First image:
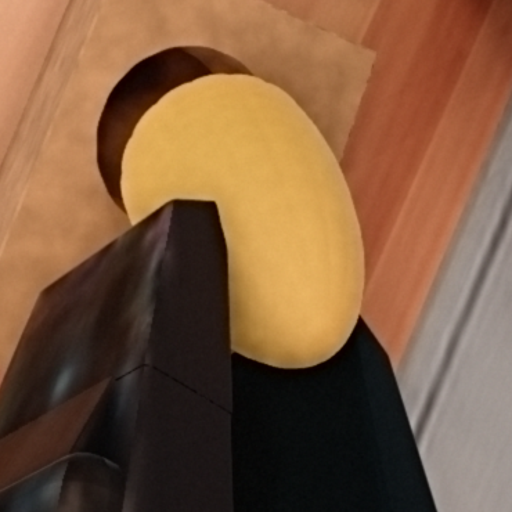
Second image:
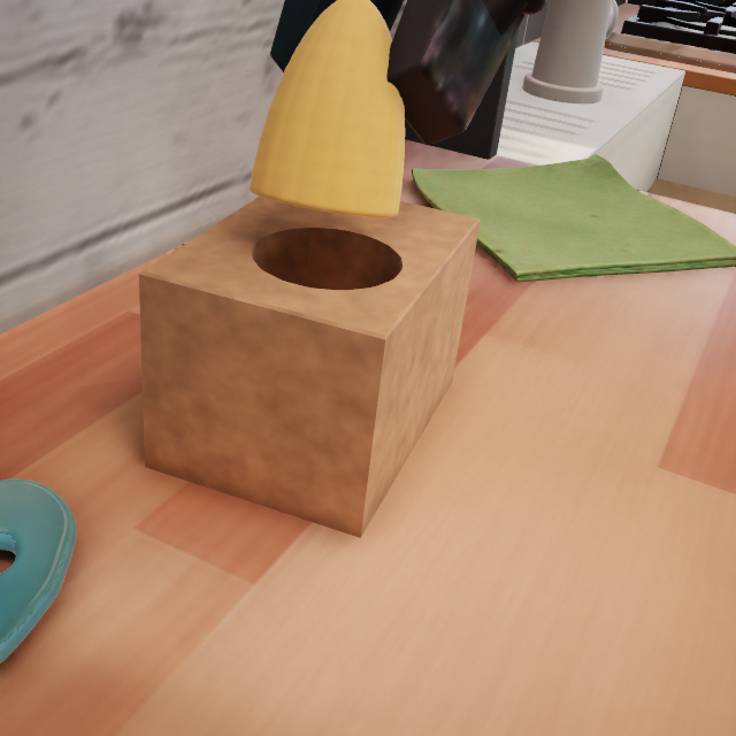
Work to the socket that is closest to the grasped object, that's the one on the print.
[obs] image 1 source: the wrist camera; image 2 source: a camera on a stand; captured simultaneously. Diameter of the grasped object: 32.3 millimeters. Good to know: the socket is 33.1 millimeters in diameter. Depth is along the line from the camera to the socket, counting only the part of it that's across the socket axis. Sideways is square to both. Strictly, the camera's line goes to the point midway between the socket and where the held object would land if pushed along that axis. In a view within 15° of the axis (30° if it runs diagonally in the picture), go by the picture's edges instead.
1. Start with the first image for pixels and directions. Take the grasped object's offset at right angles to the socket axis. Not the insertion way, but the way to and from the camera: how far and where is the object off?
3.0 mm too far from the camera
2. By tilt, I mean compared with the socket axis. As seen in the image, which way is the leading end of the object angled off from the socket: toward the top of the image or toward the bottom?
top
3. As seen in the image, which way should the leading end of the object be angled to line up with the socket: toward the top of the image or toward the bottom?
bottom
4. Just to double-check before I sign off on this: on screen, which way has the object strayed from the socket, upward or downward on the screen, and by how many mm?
Downward, 2.1 mm
